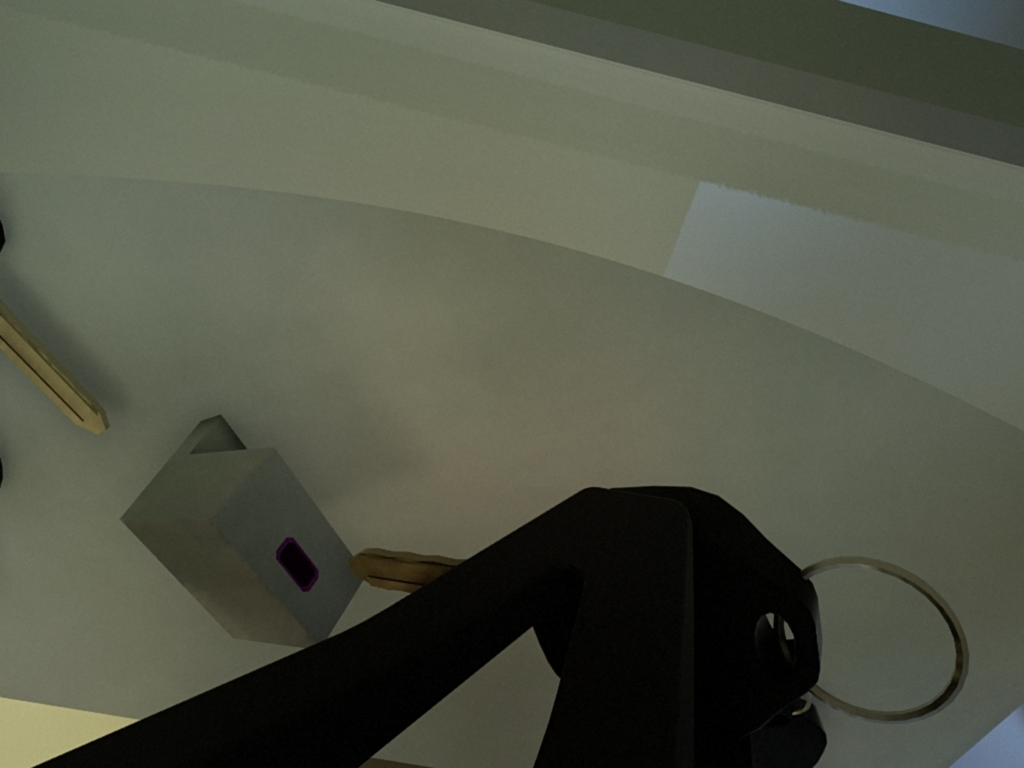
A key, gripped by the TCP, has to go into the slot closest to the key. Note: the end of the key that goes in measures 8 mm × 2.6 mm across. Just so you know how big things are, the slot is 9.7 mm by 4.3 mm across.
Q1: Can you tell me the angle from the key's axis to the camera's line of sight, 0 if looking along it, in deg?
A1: 45
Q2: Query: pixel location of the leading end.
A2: (353, 564)
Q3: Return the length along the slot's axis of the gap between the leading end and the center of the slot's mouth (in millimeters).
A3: 14
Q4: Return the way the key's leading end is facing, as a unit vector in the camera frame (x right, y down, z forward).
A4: [-0.85, 0.05, 0.52]
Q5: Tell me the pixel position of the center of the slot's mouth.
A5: (298, 564)
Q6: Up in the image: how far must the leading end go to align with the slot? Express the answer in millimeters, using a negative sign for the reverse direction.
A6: 0
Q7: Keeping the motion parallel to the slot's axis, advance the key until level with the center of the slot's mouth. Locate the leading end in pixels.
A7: (298, 562)
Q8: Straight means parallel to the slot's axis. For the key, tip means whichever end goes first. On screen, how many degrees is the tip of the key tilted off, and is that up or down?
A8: 4°, up
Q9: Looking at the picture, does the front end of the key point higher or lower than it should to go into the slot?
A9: higher
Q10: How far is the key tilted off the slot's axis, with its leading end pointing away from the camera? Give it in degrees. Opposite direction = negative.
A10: 1
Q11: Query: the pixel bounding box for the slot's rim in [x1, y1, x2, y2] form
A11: [280, 542, 314, 586]
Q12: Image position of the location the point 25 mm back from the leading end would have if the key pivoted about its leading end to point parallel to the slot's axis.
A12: (465, 569)
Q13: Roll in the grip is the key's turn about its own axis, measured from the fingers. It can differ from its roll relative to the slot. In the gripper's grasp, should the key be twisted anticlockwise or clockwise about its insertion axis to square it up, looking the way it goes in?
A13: Anticlockwise
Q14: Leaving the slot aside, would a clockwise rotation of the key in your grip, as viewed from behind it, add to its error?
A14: Yes
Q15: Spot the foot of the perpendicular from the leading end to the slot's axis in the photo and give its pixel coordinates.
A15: (352, 567)
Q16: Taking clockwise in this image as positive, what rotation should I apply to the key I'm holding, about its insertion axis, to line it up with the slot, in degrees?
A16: -12°
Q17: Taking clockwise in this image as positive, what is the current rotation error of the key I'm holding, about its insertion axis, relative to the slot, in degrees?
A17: +12°
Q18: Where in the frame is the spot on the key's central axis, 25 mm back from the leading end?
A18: (463, 581)
